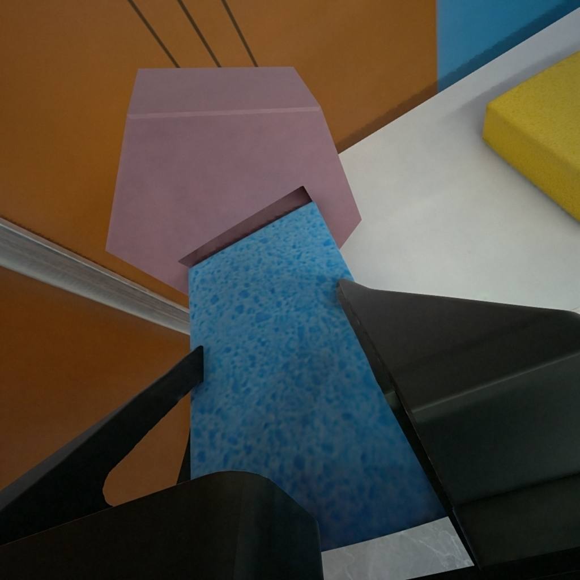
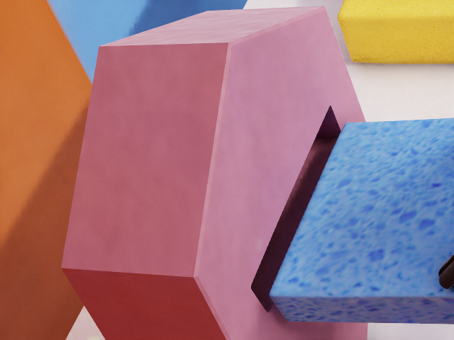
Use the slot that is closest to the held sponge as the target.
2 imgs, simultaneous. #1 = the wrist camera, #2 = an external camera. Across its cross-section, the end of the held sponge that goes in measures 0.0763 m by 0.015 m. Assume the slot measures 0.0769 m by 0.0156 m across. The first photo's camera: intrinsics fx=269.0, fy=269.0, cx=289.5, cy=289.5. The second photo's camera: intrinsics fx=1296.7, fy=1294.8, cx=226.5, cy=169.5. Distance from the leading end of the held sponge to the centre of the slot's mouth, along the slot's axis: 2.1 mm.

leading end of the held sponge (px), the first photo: (253, 244)
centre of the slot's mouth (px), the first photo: (244, 234)
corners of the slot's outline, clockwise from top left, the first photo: (177, 260), (303, 184), (316, 207), (198, 273)
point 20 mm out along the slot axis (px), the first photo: (249, 263)
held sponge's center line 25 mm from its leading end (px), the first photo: (261, 278)
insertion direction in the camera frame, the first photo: [-0.23, -0.80, 0.55]
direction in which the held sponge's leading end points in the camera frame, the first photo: [-0.23, -0.77, 0.60]
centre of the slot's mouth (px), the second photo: (299, 206)
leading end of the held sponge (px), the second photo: (313, 219)
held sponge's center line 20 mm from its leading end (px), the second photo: (372, 218)
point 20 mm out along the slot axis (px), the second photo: (360, 208)
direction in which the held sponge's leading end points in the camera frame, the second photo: [-0.87, 0.03, 0.49]
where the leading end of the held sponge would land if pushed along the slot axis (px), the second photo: (307, 219)
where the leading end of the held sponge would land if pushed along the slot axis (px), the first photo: (252, 241)

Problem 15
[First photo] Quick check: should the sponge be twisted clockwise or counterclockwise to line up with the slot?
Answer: counterclockwise

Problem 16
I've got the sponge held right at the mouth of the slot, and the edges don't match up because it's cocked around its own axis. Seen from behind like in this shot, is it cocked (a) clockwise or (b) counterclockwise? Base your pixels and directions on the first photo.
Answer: a

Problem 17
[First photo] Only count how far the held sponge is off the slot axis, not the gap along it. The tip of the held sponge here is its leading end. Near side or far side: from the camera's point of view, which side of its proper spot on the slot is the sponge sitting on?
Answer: Far side

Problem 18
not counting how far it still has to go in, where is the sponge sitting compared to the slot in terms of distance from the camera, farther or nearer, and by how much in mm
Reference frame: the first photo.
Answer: farther, 5.7 mm

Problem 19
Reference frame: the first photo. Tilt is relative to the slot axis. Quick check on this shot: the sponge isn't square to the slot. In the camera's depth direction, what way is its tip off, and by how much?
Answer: Away from the camera, 3°

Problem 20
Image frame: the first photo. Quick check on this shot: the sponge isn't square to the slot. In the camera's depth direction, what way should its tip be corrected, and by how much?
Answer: Toward the camera, 3°
